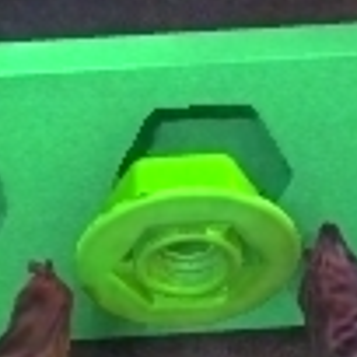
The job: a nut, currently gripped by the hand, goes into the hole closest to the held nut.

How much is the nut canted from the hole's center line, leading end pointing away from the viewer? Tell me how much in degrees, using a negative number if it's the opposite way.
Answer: -14
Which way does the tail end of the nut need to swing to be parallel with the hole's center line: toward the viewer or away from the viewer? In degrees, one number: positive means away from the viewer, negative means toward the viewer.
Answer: -14
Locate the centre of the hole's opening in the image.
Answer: (202,181)
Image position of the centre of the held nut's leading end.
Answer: (181,208)
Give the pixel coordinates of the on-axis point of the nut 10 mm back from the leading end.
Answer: (186,256)
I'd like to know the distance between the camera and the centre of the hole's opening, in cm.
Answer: 11.9 cm
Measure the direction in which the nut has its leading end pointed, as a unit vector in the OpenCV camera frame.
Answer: [-0.07, -0.78, 0.62]
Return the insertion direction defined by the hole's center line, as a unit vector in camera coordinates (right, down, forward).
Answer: [-0.05, -0.61, 0.79]
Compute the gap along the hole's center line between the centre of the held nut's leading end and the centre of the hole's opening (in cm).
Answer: 0.76 cm
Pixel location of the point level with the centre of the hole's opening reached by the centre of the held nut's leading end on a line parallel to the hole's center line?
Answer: (179,183)
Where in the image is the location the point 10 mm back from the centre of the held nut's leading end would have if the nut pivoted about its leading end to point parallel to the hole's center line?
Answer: (186,245)
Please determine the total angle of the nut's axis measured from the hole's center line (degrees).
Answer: 14°
